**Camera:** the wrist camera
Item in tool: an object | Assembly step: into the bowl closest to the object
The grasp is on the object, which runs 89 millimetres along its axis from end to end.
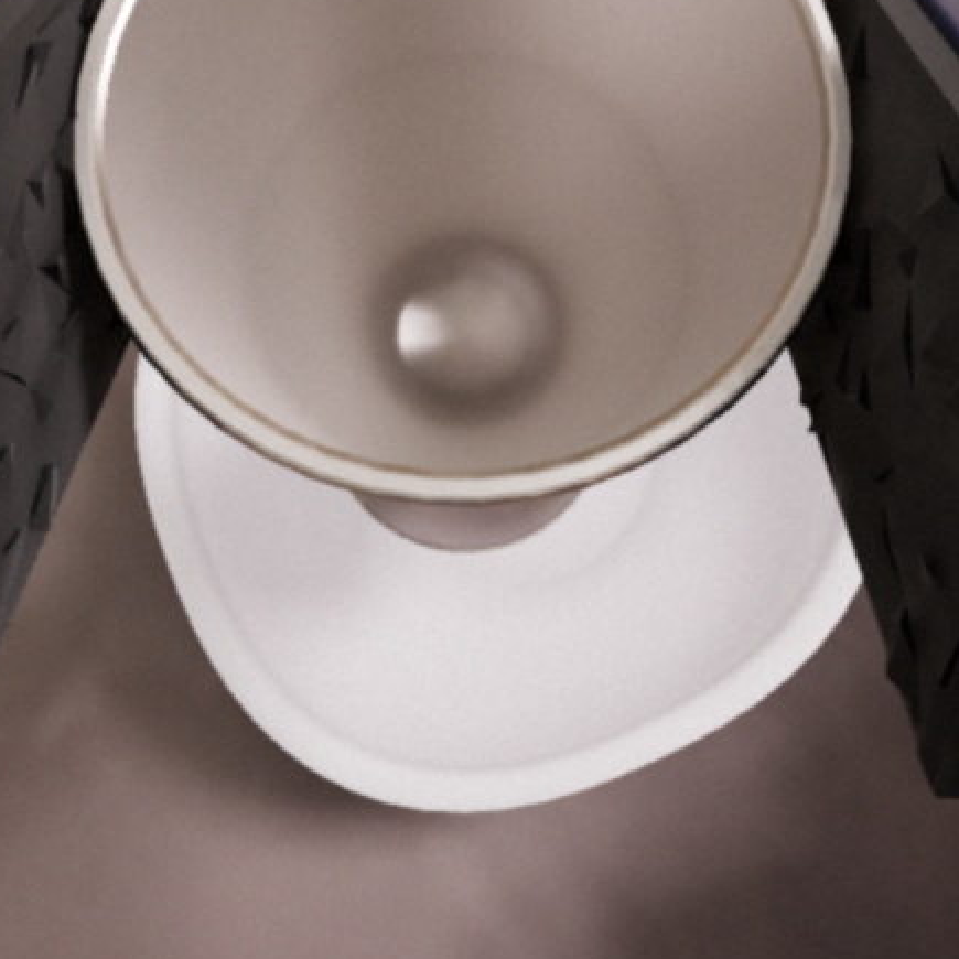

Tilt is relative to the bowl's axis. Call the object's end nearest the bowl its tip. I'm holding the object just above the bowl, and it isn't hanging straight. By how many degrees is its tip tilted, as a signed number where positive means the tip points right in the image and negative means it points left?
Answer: -8.2°
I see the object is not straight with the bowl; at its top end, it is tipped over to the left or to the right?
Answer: It is tipped to the right.
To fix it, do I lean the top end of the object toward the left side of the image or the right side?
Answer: Left side
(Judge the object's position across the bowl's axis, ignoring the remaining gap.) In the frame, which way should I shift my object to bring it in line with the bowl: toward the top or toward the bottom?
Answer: top
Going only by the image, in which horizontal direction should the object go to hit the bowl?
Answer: Rightward
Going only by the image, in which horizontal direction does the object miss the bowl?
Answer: Leftward
